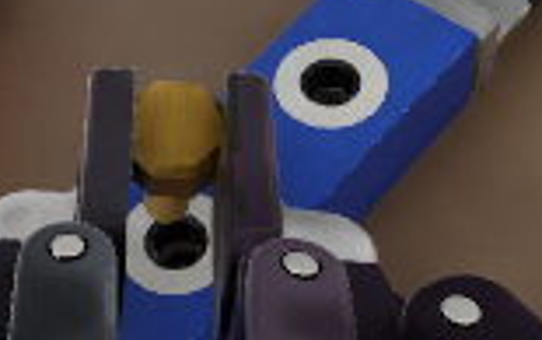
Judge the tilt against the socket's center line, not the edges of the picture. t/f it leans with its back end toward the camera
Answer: true
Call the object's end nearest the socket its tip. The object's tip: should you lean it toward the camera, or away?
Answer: toward
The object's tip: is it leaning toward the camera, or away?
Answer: away
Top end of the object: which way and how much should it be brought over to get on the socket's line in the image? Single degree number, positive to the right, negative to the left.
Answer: -8°
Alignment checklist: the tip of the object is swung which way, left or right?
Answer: left
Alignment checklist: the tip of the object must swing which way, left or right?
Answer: right
